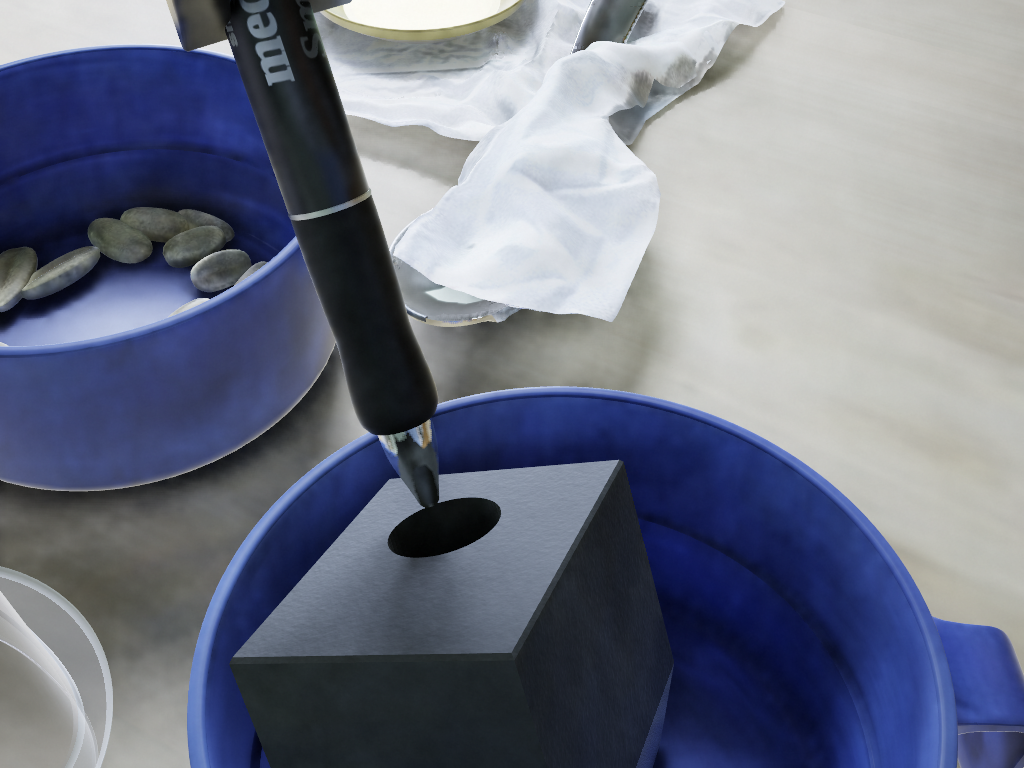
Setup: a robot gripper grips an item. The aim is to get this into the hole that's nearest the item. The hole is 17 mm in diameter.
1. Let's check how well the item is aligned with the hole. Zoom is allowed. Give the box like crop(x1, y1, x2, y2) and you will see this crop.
crop(250, 280, 670, 700)
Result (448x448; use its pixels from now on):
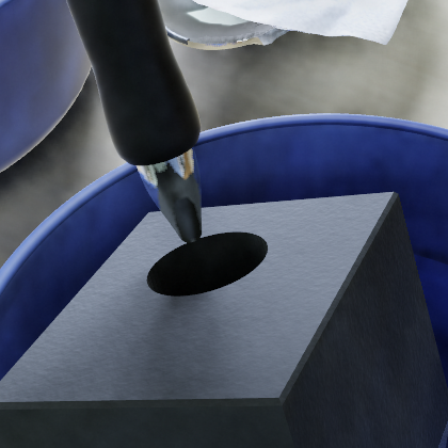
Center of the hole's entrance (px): (207, 262)
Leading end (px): (192, 238)
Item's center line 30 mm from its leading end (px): (125, 38)
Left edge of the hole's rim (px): (146, 282)
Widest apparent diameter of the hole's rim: 126 px
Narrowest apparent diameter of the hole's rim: 54 px
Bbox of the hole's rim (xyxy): [147, 231, 267, 296]
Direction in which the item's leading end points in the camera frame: [0.27, 0.90, 0.35]
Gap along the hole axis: 2.3 mm
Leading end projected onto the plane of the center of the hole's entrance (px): (196, 252)

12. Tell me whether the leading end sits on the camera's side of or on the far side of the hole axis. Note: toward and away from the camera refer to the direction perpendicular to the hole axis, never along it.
Far side

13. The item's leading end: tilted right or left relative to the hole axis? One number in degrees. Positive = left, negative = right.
-1
